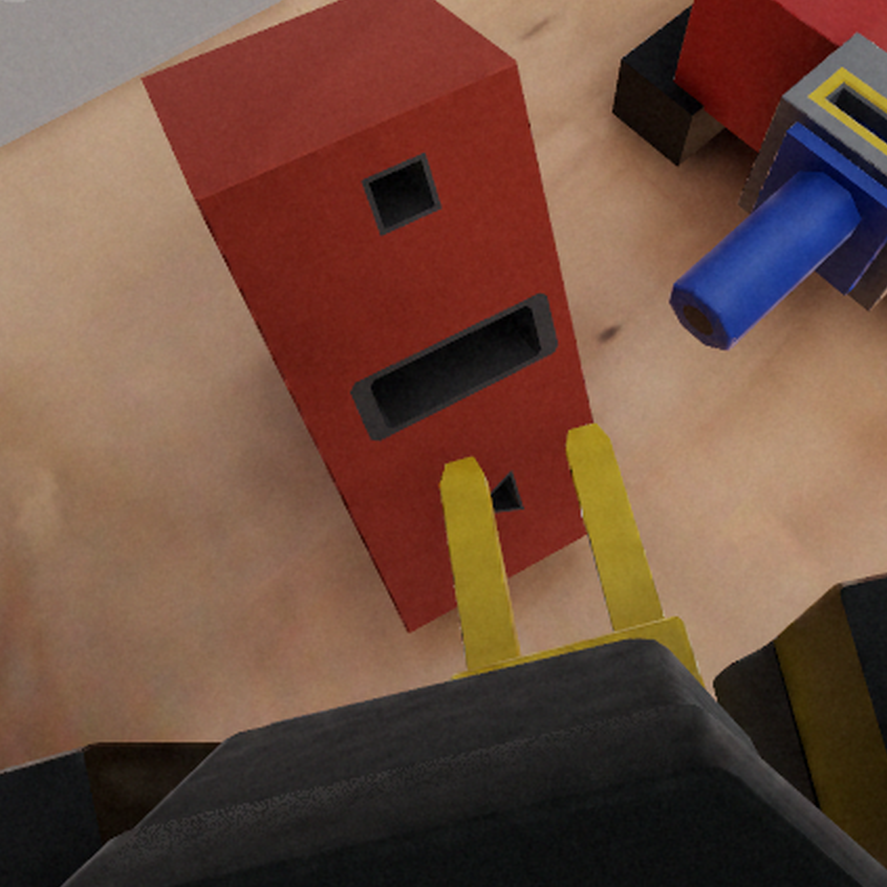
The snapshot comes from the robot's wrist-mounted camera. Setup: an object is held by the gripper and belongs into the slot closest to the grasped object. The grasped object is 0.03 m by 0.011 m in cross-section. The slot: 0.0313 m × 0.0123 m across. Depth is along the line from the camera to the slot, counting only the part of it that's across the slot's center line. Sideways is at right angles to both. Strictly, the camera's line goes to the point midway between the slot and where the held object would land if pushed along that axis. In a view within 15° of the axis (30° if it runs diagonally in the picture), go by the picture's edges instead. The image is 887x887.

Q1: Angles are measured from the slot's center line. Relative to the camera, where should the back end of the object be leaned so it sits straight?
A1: Toward the camera
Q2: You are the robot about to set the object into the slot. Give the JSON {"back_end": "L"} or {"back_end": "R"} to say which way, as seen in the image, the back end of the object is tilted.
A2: {"back_end": "L"}
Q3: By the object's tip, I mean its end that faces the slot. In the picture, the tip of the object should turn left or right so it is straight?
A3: left
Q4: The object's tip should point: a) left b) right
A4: a
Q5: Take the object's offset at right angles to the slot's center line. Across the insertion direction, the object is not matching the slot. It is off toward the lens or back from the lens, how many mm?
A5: Toward the lens, 5.8 mm.
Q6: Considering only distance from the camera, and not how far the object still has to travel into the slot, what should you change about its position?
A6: Move it farther from the camera
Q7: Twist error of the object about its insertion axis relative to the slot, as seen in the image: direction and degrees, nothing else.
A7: counterclockwise 3°
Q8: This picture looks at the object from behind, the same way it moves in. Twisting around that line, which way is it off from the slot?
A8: Counterclockwise.
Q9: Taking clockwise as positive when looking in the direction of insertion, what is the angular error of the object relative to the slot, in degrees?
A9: -3°
